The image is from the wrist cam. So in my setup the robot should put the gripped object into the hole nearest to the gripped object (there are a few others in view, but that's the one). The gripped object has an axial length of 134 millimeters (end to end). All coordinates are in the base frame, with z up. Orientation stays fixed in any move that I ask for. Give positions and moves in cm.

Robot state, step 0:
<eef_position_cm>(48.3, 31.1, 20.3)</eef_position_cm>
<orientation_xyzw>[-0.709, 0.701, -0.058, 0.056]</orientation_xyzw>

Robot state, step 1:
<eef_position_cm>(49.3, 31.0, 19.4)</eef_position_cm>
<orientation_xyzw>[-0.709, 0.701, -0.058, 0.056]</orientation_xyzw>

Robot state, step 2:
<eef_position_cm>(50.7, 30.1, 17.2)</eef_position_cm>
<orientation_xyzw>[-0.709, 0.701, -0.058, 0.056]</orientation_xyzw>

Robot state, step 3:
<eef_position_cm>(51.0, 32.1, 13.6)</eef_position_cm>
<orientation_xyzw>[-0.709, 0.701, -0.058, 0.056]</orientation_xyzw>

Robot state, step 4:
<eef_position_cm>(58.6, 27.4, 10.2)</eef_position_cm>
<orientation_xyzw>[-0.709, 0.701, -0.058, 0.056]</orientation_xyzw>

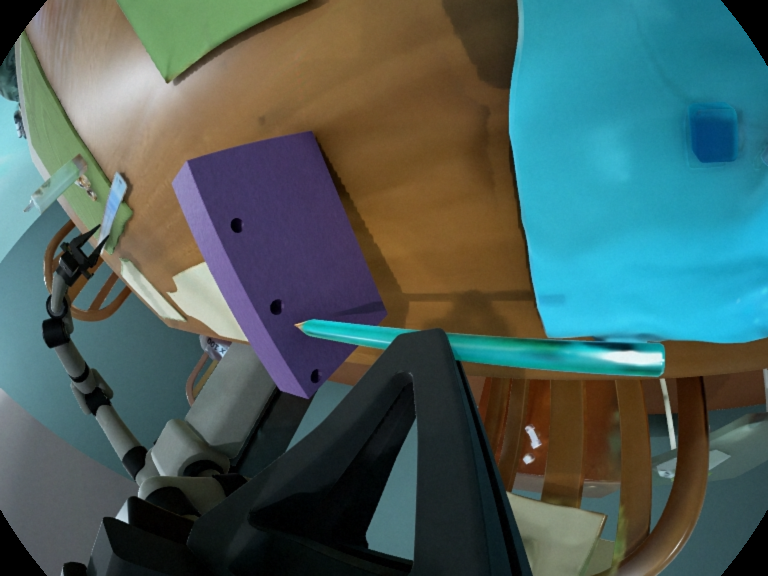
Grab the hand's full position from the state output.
(58.6, 27.4, 10.2)
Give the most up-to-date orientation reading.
[-0.709, 0.701, -0.058, 0.056]
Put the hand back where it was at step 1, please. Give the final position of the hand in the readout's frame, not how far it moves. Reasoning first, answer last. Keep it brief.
Now at (58.6, 27.4, 10.2)
Move by (-9.3, 3.6, 9.2)
x: 58.6 - 9.3 = 49.3
y: 27.4 + 3.6 = 31.0
z: 10.2 + 9.2 = 19.4
Final answer: (49.3, 31.0, 19.4)
